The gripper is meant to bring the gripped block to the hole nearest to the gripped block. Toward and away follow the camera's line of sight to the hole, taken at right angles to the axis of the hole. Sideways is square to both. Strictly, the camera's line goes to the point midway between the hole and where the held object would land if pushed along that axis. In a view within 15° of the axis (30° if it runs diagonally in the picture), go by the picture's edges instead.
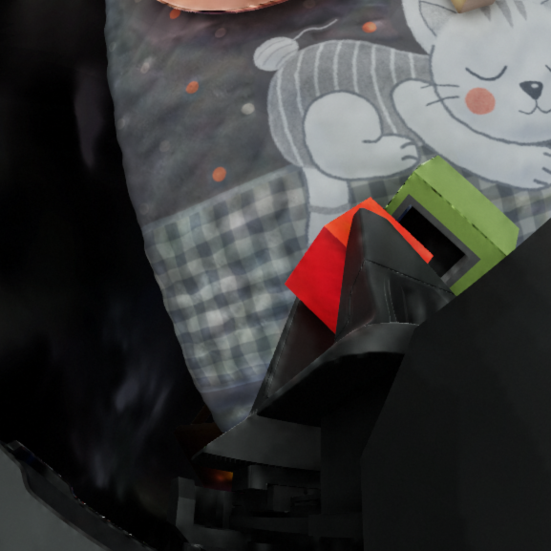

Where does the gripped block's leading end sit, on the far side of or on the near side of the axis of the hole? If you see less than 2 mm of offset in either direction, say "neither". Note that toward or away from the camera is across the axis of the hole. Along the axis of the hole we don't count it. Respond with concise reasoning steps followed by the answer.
Leading end at (378, 252), hole at (416, 256)
Gap along the axis ≈ 21.4 mm
Pushed straight in, it lands at (400, 231)
Its miss has a component of 7.9 px to the near side
Scale that way ≈ 2.05 px/mm
Offset = 7.9 / 2.05 = 3.9 mm
=> Near side

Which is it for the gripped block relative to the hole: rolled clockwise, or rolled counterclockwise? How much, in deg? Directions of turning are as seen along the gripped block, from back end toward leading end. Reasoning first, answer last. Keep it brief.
Across its leading end, its midline runs from (349, 224) to (408, 280)
Matched to the hole, that would run from (349, 225) to (408, 279)
So it's rolled about 1° clockwise
=> Clockwise, 1°

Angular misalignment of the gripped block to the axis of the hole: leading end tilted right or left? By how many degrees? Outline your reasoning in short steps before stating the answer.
Leading end at (378, 252)
20 mm back along its center line: (352, 276)
If it were straight, that would be at (353, 277)
The difference has a component of 0.8 px left
At about 3.09 px/mm, that's 0.8 / 3.09 = 0.3 mm
Its back end leans asin(0.3 / 20) = 1° that way, so its leading end points right
=> Right, 1°

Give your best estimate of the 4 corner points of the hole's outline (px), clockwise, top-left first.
(410, 204), (470, 258), (421, 303), (368, 254)

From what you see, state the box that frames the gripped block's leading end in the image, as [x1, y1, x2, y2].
[330, 196, 433, 301]

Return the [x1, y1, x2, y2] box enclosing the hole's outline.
[368, 204, 470, 303]

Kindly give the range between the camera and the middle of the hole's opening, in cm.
15.4 cm

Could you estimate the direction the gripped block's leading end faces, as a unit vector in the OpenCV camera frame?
[0.47, -0.37, 0.80]

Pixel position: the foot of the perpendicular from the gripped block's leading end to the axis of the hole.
(397, 280)
